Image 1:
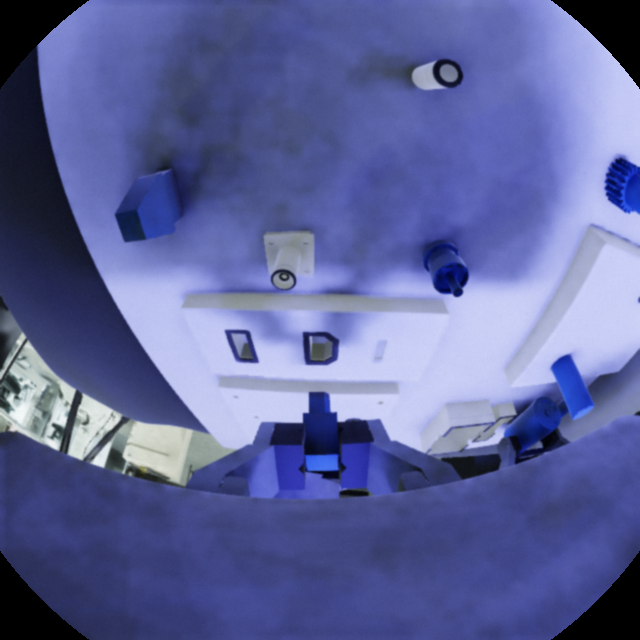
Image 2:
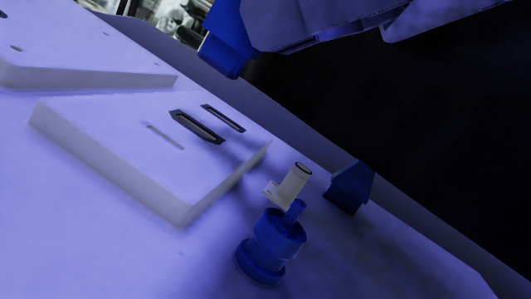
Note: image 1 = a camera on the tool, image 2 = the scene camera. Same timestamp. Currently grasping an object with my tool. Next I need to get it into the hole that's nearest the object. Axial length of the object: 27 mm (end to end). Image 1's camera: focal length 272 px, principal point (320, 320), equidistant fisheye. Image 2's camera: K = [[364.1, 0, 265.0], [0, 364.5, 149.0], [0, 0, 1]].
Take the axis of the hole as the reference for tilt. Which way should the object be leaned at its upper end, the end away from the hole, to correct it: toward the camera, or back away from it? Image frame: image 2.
Back away from it

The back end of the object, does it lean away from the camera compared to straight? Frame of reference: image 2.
No

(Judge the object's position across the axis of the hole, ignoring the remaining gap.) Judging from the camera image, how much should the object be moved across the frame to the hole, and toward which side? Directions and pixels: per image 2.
4 mm toward the right

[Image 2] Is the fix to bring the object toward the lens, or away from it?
Toward the lens, 1 mm.
